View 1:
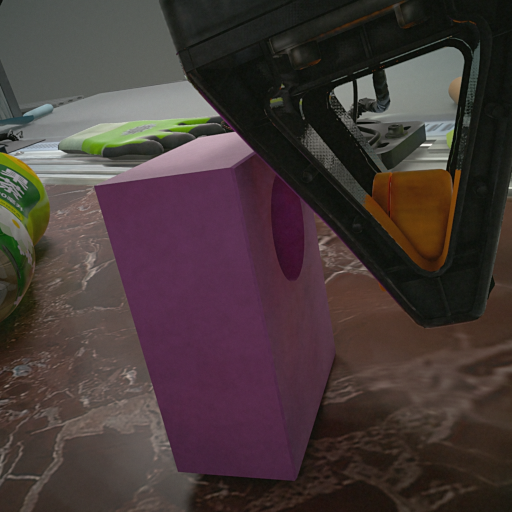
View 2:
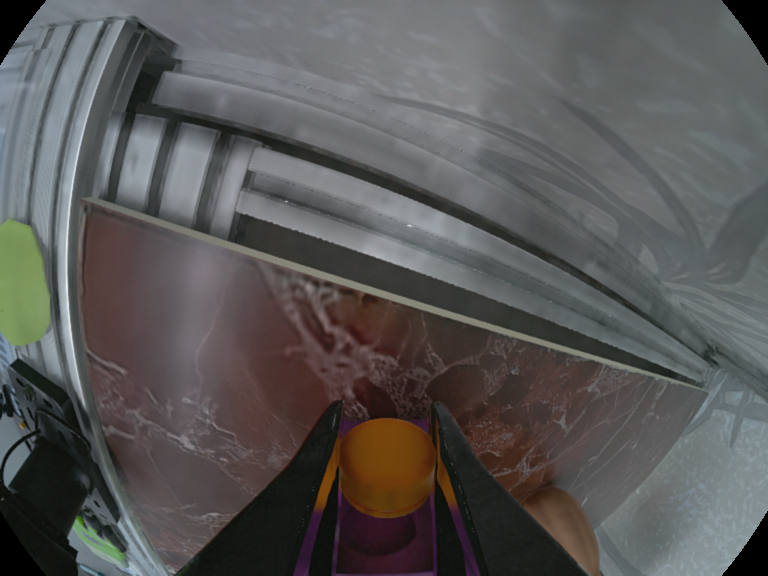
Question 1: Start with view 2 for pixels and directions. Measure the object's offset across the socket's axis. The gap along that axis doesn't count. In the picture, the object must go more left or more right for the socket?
More left

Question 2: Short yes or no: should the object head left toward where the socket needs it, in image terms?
Yes

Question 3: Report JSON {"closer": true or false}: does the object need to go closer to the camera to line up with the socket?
{"closer": true}
